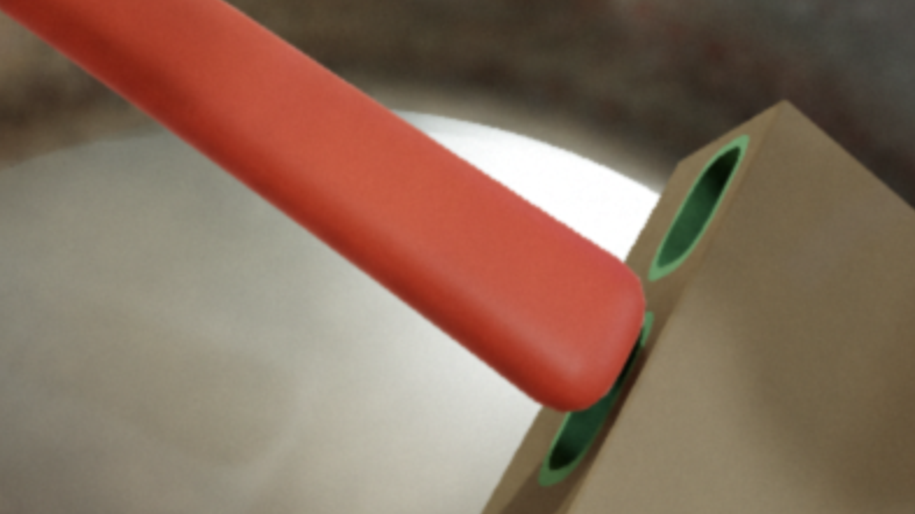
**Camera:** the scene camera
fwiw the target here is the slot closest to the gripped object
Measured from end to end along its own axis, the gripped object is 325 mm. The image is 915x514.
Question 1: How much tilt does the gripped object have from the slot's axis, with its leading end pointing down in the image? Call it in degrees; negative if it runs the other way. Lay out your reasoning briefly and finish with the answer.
Leading end at (621, 358)
50 mm back along its center line: (261, 109)
If it were straight, that would be at (277, 82)
The difference has a component of 30.8 px down in the image
At about 8.98 px/mm, that's 30.8 / 8.98 = 3.4 mm
Its tail end leans asin(3.4 / 50) = 4° that way, so its leading end points up in the image
Answer: -4
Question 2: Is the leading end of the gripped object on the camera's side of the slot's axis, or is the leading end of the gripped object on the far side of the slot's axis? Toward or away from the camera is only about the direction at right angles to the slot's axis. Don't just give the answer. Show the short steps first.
Leading end at (621, 358), slot at (596, 395)
Gap along the axis ≈ 2.3 mm
Pushed straight in, it lands at (636, 370)
Its miss has a component of 15.5 px towards the camera
Scale that way ≈ 2.89 px/mm
Offset = 15.5 / 2.89 = 5.4 mm
Answer: camera's side
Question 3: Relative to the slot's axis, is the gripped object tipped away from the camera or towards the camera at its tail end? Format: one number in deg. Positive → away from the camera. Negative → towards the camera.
+5
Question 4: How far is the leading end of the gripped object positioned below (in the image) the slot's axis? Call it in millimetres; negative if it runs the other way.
-5.2
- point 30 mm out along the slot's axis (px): (401, 240)
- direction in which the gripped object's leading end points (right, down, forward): [0.82, 0.57, 0.04]
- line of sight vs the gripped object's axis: 76°
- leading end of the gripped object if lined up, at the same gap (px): (582, 384)
